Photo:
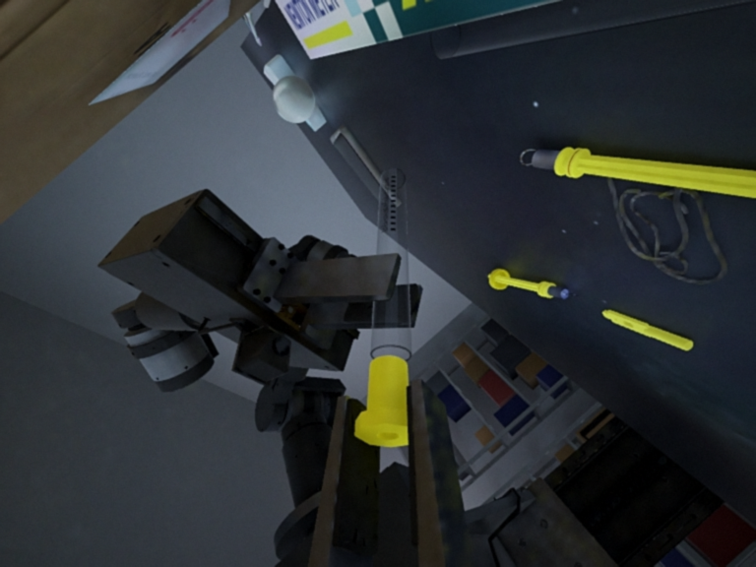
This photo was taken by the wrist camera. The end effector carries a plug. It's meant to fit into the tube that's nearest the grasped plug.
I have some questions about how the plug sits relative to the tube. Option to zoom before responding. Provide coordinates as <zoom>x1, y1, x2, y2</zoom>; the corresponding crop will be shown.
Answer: <zoom>290, 310, 440, 460</zoom>
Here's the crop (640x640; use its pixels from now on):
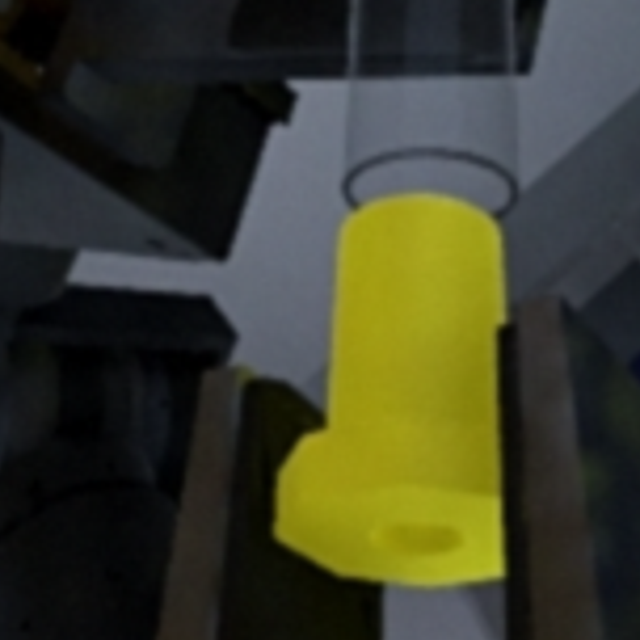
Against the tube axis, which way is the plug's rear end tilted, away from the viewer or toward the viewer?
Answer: Toward
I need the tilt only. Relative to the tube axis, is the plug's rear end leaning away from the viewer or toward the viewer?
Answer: Toward
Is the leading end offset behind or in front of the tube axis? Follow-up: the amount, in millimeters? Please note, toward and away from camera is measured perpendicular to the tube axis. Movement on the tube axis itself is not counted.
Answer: In front, 5.6 mm
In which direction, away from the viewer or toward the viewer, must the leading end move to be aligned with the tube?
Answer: Away
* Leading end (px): (420, 235)
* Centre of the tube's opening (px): (430, 195)
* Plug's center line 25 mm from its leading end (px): (417, 497)
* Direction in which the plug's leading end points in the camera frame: [0.03, -0.71, 0.70]
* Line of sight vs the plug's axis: 60°
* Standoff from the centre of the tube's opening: 7.0 mm
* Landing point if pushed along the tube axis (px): (421, 171)
